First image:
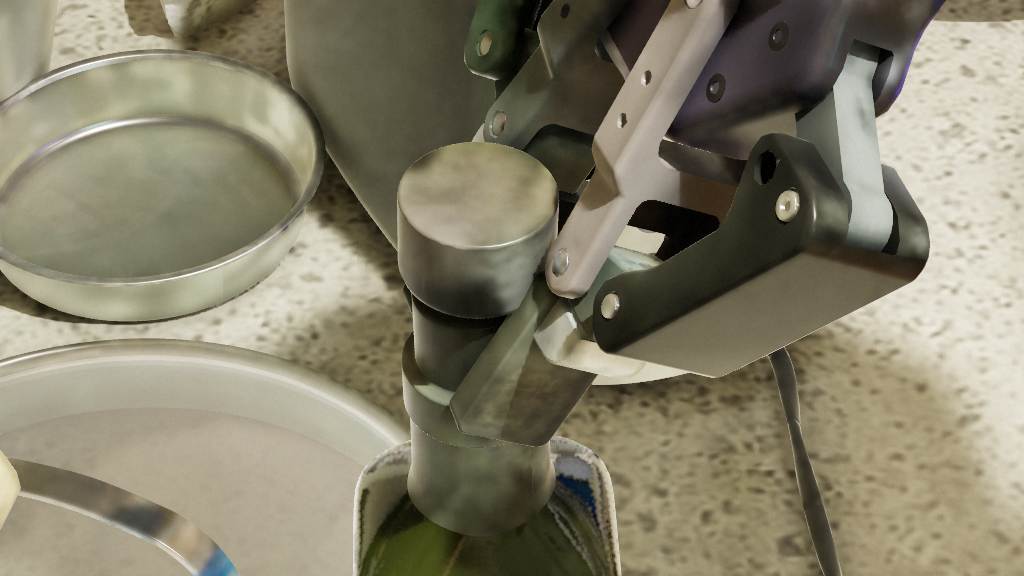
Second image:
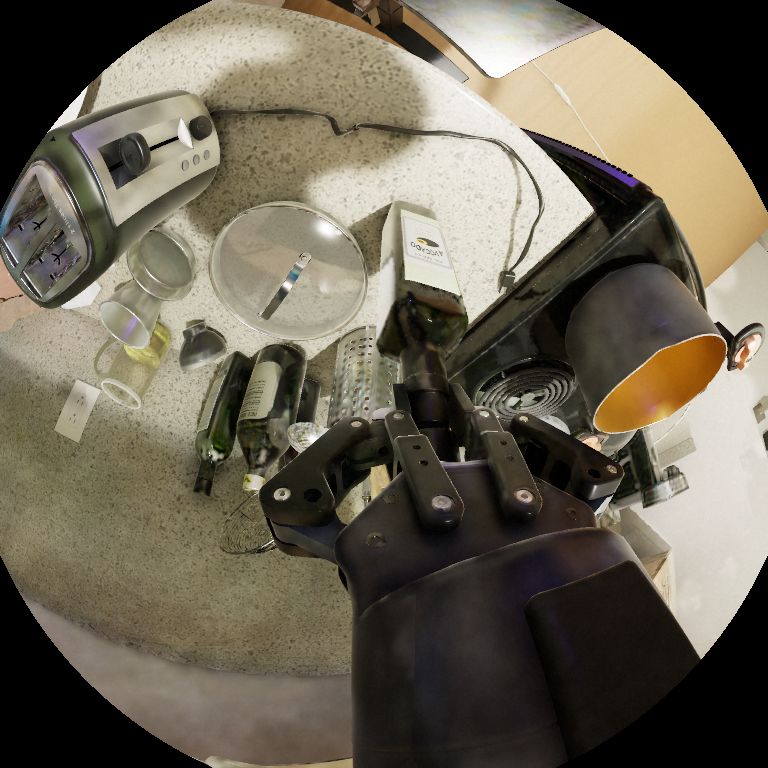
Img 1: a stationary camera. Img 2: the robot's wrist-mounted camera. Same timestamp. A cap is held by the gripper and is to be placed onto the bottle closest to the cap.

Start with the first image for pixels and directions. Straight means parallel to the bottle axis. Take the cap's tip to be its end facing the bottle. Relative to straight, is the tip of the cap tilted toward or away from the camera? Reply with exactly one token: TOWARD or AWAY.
AWAY

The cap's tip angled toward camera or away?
away

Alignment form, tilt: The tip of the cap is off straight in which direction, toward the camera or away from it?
The tip is off straight by 1.8° away from the camera.

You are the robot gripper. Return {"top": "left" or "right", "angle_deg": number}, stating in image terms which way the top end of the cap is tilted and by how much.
{"top": "right", "angle_deg": 2.4}

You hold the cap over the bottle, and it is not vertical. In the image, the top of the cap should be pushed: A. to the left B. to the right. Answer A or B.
A
